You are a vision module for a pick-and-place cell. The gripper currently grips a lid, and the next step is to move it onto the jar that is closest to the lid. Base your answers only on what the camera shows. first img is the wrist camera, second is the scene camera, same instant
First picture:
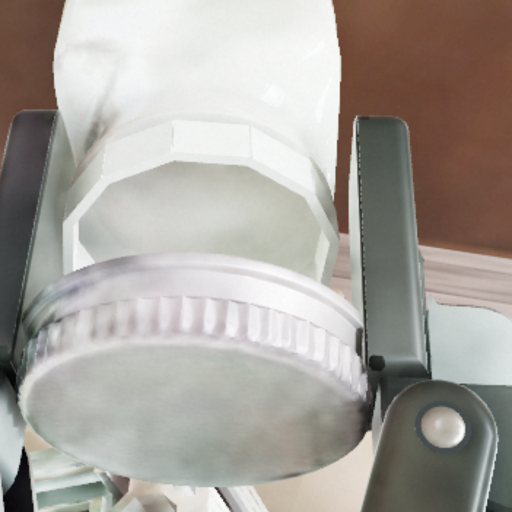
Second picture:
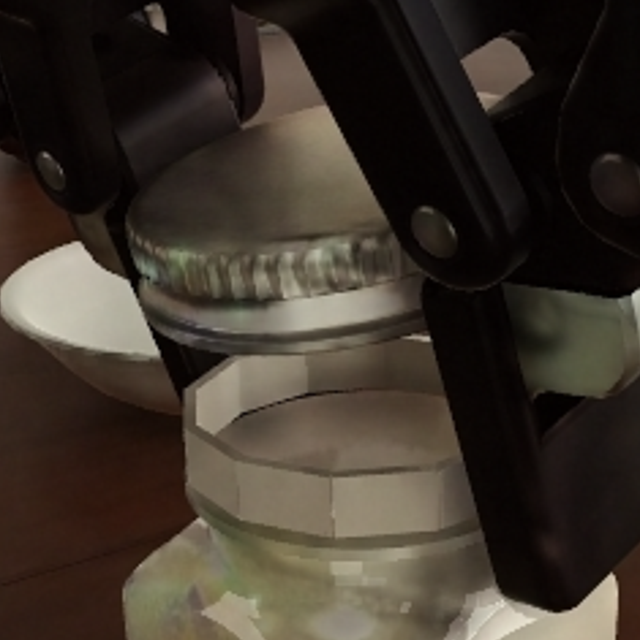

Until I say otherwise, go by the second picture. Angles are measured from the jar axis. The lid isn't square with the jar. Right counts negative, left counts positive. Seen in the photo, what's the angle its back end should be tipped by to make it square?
-9.4°

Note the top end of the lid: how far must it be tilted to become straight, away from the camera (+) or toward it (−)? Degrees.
5.8°
